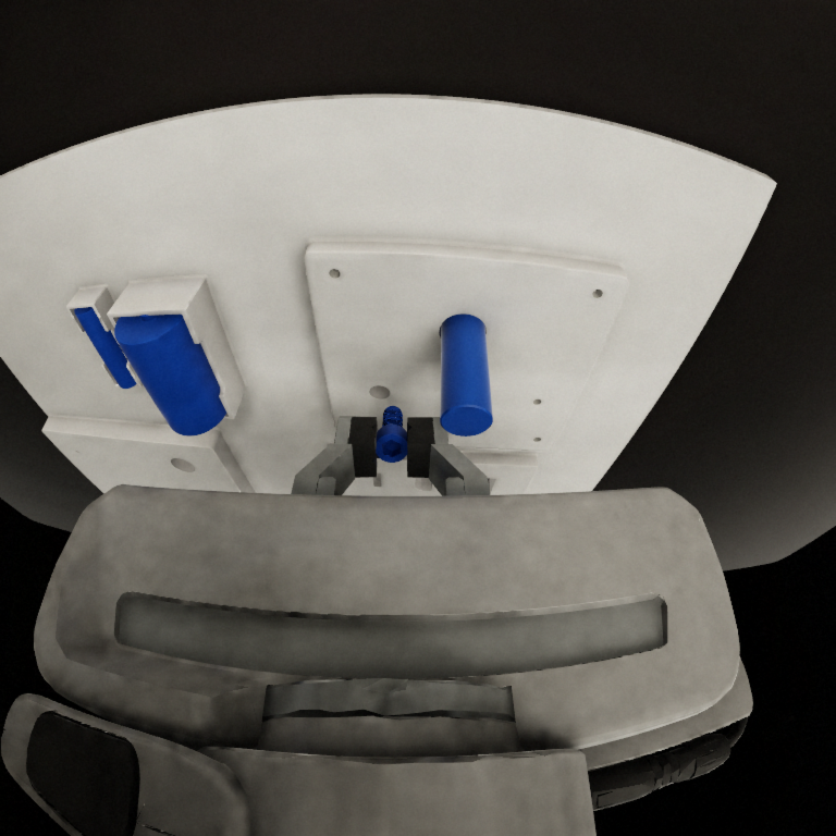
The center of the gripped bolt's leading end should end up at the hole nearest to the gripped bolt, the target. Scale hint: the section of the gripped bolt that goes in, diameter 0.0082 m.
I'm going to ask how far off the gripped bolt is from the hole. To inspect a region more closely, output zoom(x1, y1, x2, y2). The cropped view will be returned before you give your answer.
zoom(310, 340, 460, 490)
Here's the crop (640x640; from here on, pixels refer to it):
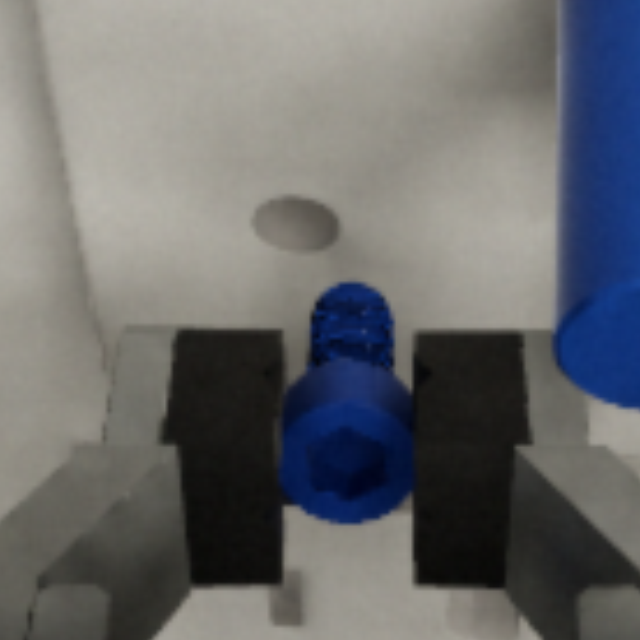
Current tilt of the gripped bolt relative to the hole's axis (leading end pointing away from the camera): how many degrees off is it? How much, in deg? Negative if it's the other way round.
26
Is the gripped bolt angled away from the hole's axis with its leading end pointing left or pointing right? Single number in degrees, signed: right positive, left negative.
-1
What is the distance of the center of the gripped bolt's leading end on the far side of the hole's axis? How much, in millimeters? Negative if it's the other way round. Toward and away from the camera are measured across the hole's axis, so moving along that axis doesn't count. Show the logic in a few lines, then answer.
Leading end at [352, 318], hole at [296, 226]
Gap along the axis ≈ 7.9 mm
Pushed straight in, it lands at [358, 257]
Its miss has a component of 23.6 px away from the camera
Scale that way ≈ 6.17 px/mm
Offset = 23.6 / 6.17 = 3.8 mm
Answer: 3.8
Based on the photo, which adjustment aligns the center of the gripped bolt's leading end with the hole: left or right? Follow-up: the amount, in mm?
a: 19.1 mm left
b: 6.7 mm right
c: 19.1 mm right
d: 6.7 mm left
d
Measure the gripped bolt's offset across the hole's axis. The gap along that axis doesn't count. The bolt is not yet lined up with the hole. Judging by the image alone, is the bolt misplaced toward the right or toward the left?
Toward the right
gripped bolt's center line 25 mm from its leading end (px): [348, 448]
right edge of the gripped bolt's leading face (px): [393, 323]
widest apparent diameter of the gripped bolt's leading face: 82 px
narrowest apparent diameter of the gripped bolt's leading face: 73 px
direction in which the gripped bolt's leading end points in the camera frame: [-0.04, -0.47, 0.88]
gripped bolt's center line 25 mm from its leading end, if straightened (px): [331, 533]
